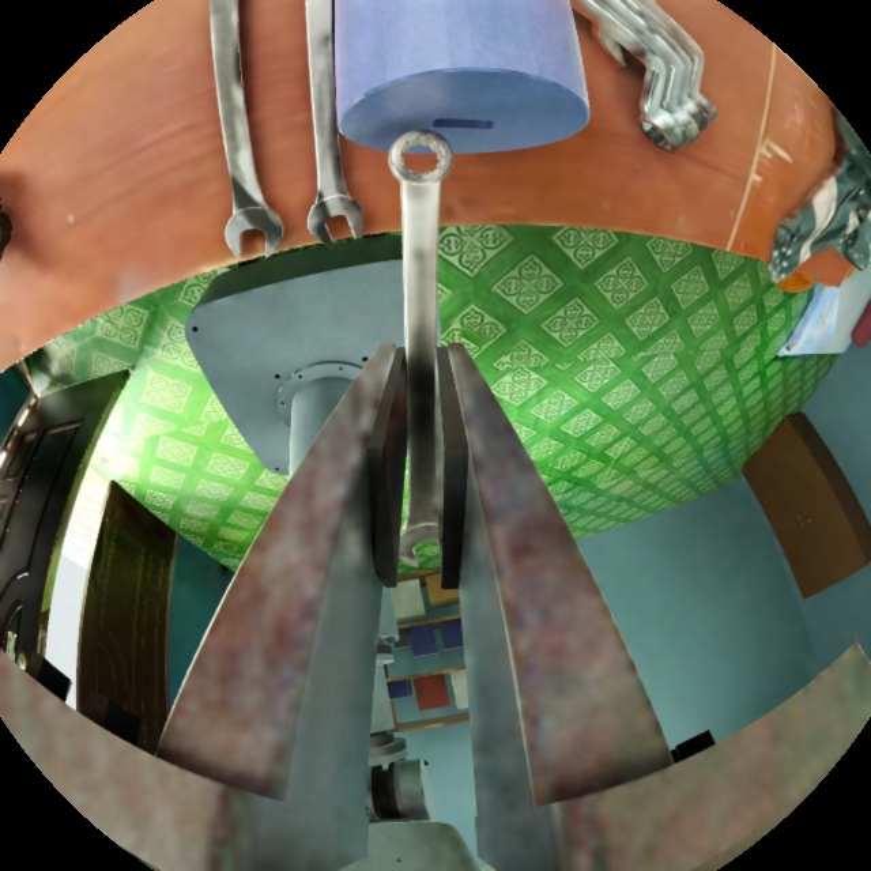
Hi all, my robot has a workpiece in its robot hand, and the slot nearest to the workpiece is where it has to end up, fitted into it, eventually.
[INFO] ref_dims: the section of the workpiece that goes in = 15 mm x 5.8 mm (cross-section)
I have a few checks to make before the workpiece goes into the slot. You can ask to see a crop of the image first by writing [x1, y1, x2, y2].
[280, 40, 580, 340]
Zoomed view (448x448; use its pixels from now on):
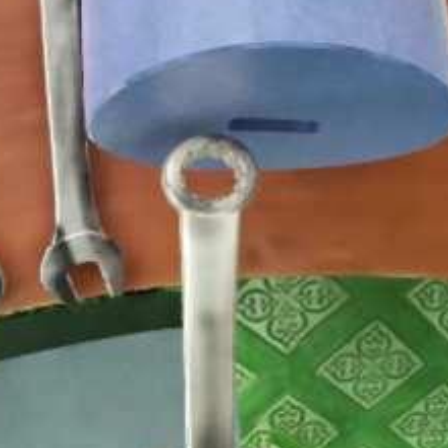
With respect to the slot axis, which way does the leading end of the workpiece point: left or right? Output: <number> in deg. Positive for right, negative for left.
4
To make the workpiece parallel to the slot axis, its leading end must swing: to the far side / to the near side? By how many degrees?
1° to the near side
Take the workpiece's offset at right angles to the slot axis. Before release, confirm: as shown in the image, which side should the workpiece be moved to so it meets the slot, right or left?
Right
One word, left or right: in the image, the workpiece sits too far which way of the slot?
left
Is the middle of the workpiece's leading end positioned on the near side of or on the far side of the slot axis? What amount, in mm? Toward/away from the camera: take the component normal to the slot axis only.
4.2 mm to the near side
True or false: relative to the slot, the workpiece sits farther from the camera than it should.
False
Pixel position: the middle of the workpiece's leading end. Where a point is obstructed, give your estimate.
(210, 136)
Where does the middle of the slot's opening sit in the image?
(275, 125)
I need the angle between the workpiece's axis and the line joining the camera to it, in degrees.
69
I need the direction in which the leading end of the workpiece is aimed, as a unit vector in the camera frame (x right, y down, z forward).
[0.00, -0.88, -0.47]
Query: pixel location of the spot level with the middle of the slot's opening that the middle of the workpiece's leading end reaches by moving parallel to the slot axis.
(209, 120)
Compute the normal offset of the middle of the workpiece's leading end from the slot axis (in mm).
11.3
